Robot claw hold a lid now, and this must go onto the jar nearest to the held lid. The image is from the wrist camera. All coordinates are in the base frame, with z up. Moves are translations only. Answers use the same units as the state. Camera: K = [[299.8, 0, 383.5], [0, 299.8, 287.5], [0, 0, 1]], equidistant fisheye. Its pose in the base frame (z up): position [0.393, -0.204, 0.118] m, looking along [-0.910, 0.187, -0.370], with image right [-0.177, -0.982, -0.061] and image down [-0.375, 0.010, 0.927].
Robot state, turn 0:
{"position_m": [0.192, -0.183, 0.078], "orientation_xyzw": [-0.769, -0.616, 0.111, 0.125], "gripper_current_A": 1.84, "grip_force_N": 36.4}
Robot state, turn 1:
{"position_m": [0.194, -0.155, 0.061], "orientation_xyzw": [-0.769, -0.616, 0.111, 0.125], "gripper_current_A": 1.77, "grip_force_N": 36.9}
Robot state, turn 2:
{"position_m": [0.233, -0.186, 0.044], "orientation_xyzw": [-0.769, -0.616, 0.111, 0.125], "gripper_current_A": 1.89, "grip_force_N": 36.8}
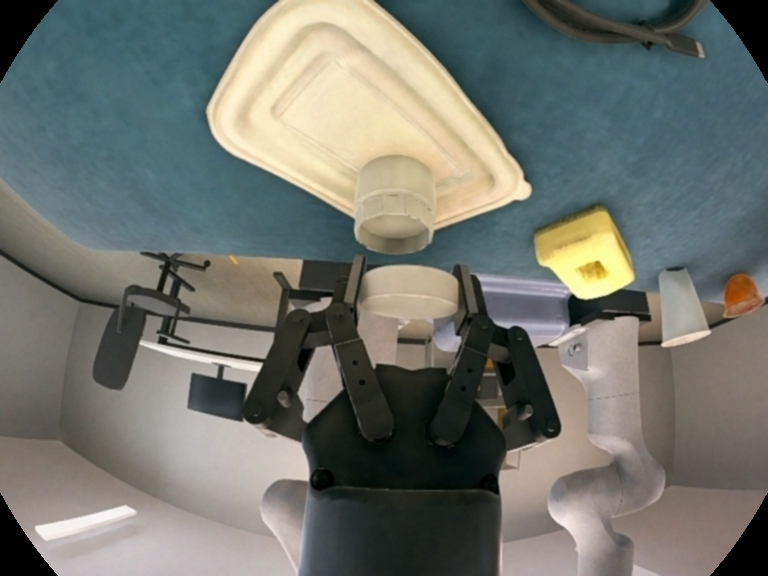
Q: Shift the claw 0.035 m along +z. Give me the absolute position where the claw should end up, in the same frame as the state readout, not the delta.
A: [0.233, -0.186, 0.079]
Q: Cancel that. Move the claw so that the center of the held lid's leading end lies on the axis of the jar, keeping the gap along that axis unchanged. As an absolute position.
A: [0.238, -0.176, 0.044]
